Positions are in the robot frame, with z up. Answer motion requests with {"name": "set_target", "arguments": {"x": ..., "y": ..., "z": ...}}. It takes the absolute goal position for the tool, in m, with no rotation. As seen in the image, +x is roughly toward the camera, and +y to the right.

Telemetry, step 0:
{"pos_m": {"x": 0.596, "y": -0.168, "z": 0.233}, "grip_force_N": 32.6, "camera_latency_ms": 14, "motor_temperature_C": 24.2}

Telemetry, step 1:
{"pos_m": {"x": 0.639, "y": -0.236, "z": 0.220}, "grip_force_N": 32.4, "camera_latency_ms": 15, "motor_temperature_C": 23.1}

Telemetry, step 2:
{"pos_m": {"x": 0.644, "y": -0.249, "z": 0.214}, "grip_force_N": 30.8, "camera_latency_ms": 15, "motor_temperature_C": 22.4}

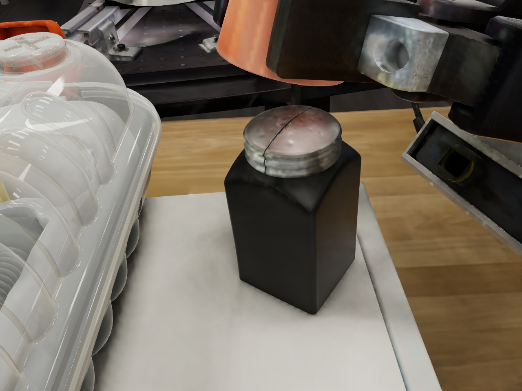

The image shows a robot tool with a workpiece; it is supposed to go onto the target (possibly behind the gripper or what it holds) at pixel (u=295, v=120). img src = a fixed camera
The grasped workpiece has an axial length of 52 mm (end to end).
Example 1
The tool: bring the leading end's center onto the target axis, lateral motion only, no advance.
{"name": "set_target", "arguments": {"x": 0.652, "y": -0.246, "z": 0.214}}
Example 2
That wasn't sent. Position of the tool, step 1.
{"x": 0.639, "y": -0.236, "z": 0.220}
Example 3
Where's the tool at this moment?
{"x": 0.644, "y": -0.249, "z": 0.214}
